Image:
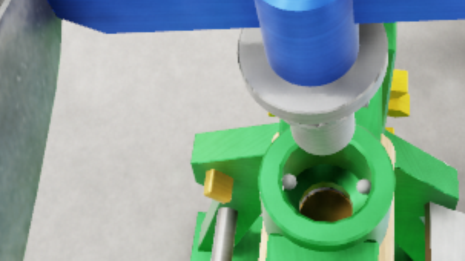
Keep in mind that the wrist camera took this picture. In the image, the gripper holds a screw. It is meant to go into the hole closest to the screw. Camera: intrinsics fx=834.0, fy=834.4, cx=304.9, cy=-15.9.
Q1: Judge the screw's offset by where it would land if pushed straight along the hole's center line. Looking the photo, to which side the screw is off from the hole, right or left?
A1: Left
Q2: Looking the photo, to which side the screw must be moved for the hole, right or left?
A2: Right
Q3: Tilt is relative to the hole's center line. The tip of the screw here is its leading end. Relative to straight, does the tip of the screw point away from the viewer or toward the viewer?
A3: away
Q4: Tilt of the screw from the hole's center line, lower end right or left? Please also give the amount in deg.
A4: 4° right
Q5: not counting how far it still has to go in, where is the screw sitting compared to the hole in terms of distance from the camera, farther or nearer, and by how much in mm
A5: nearer, 3.5 mm
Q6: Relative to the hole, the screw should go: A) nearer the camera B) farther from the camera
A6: B
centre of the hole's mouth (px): (326, 176)
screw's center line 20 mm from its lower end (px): (316, 76)
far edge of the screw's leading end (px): (324, 100)
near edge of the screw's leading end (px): (322, 158)
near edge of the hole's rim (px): (325, 221)
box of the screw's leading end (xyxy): [291, 100, 355, 158]
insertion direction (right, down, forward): [0.01, 0.60, 0.80]
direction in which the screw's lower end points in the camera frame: [0.08, 0.58, 0.81]
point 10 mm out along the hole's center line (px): (327, 156)
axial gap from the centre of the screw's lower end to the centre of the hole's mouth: 29.4 mm
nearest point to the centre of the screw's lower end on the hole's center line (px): (328, 112)
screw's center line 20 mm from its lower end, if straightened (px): (324, 73)
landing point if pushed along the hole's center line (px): (322, 191)
